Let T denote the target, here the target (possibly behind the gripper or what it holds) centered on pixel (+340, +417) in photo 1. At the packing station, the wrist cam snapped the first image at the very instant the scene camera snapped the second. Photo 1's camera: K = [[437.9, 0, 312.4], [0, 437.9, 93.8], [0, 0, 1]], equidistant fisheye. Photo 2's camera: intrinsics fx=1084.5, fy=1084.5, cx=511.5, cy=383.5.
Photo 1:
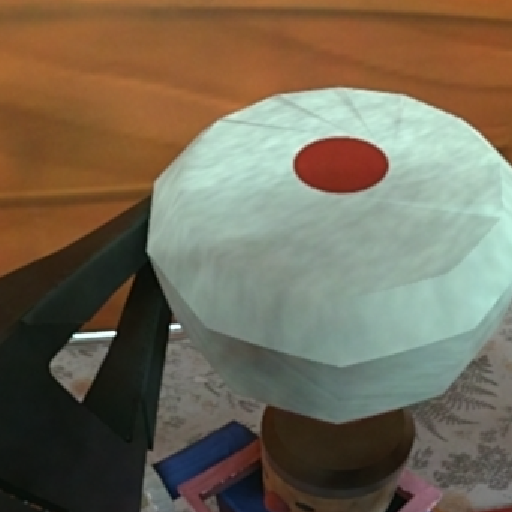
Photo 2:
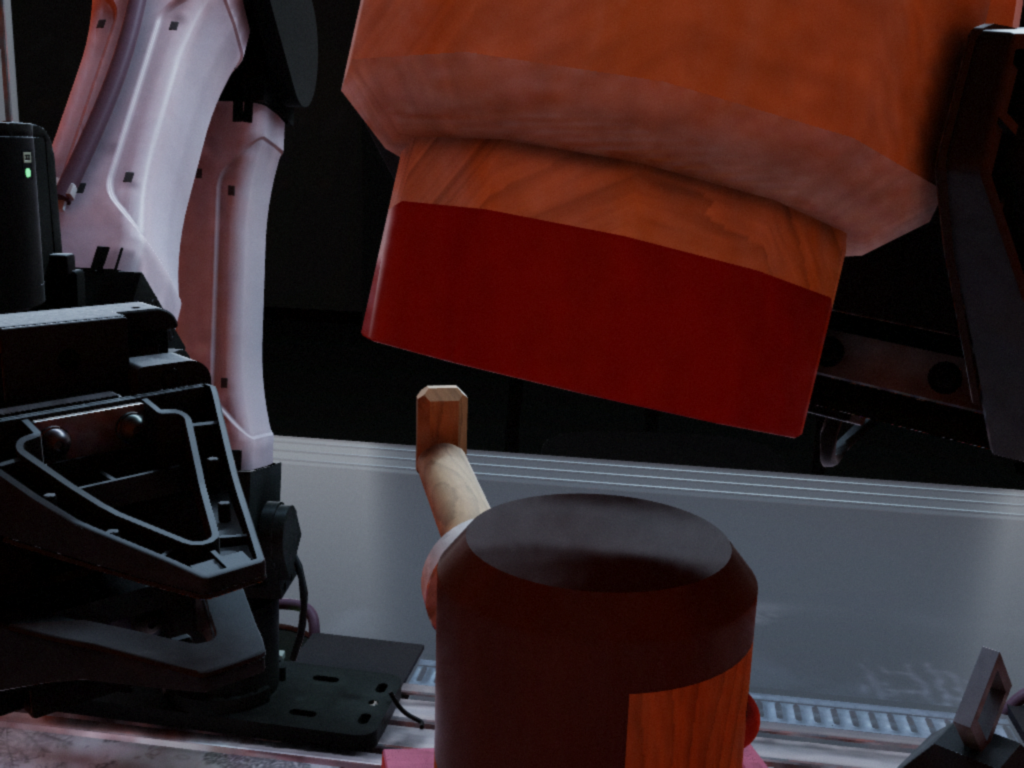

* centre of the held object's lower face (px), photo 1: (337, 332)
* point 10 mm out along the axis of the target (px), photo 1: (343, 397)
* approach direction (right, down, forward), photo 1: [-0.04, 0.98, 0.22]
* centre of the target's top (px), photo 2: (597, 537)
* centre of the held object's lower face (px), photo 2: (579, 385)
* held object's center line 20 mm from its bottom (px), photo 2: (615, 232)
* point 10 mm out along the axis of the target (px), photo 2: (601, 471)
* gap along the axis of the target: 25.1 mm
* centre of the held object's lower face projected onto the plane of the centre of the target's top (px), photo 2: (571, 568)
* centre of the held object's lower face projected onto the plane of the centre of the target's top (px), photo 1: (331, 387)
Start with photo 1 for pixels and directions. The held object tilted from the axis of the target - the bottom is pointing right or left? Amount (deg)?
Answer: 2 degrees right
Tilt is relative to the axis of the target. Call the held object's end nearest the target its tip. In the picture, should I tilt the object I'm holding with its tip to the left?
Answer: Yes
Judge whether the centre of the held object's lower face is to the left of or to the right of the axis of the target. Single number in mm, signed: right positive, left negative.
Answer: -3.8
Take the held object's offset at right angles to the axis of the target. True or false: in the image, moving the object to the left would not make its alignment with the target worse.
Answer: False
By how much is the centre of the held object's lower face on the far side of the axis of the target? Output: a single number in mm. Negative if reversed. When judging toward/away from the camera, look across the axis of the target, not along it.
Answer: 11.8
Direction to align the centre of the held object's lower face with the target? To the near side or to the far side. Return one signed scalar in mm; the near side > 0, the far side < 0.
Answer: 11.8
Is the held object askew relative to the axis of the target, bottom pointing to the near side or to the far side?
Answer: far side
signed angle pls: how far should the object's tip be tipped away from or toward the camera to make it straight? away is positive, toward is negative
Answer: -16°
